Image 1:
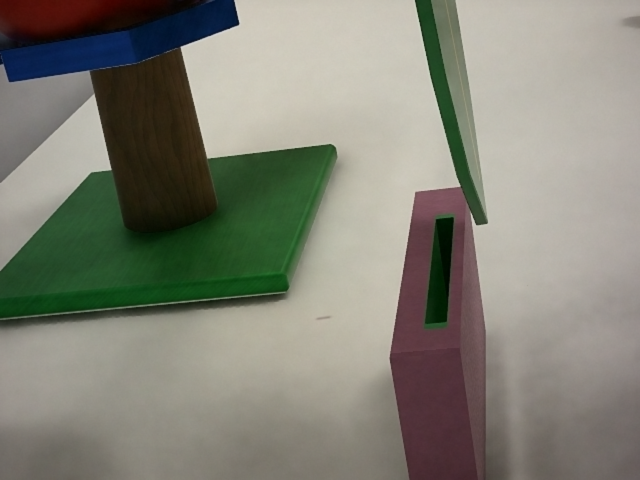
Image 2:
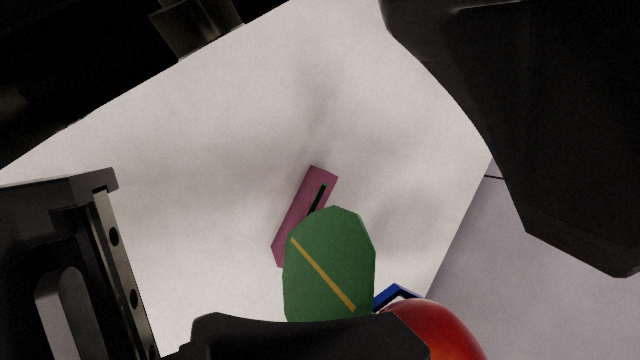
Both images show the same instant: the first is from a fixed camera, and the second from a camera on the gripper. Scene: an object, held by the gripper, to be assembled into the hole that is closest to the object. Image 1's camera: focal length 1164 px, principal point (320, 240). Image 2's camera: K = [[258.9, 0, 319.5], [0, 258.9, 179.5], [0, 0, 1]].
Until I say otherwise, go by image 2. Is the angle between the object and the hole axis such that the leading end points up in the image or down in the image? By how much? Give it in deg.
down, 2°

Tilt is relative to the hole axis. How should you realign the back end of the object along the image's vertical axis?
Tilt it down

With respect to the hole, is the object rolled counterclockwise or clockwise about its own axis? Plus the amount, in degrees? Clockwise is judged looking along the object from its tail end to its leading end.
0°

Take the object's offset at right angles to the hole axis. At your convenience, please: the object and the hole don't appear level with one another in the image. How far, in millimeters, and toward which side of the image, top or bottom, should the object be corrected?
Toward the top, 14.3 mm

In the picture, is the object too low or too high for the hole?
It's too low in the picture.

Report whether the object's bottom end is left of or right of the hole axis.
left

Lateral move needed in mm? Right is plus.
18.2 mm

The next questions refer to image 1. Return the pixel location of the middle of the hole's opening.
(440, 265)

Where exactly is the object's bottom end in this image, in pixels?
(482, 224)

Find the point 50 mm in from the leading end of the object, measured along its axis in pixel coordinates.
(444, 27)

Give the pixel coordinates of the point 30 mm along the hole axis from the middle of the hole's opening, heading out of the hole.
(423, 140)

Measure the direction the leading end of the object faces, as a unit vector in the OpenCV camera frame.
[0.23, 0.88, 0.42]

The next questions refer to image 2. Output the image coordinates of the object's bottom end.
(288, 234)

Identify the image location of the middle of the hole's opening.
(309, 215)

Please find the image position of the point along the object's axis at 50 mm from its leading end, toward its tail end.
(310, 258)

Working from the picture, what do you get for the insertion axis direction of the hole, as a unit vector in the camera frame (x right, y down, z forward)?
[-0.32, -0.16, 0.93]

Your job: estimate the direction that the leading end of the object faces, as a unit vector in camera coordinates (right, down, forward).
[-0.39, -0.13, 0.91]

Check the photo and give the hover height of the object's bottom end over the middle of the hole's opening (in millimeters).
0.3 mm

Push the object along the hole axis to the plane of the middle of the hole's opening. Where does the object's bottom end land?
(288, 234)

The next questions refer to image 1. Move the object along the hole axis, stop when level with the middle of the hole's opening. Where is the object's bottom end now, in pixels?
(482, 225)

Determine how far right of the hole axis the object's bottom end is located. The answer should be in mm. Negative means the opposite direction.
10.8
